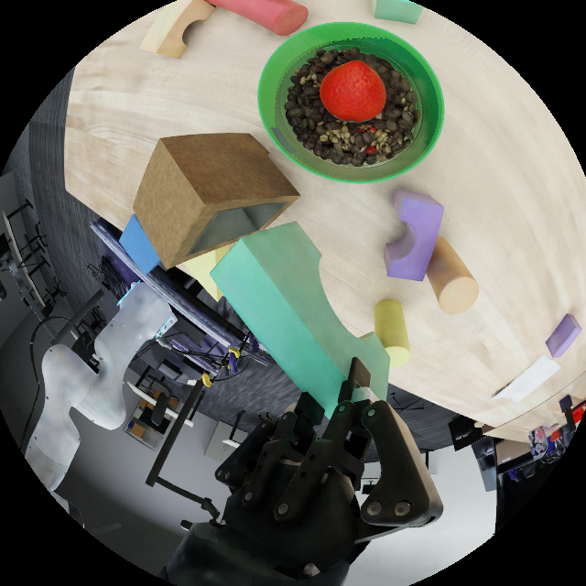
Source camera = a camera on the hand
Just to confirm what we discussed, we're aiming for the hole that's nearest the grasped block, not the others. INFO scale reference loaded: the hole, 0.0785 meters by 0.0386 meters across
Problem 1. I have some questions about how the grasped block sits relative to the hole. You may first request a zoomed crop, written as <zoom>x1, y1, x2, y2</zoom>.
<zoom>170, 130, 460, 420</zoom>
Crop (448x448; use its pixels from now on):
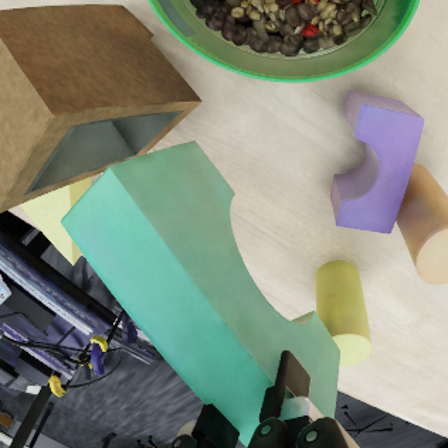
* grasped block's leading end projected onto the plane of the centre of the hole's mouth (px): (114, 146)
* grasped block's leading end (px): (134, 173)
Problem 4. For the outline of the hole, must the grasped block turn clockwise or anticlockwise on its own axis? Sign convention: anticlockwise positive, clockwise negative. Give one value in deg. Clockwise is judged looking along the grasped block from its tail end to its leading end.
2
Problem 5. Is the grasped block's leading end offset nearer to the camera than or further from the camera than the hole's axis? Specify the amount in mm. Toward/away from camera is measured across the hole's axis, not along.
Unclear from this view: somewhere between 1.0 mm further and 11.0 mm further. I'd look again from closer, or from another side.
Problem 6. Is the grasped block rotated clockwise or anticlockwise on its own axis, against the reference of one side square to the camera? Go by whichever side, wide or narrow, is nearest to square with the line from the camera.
anticlockwise
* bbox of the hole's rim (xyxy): [30, 112, 180, 191]
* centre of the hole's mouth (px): (113, 144)
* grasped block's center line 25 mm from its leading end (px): (167, 216)
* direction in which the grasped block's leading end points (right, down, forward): [-0.60, -0.80, -0.10]
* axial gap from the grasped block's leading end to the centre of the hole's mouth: 16.4 mm
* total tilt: 1°
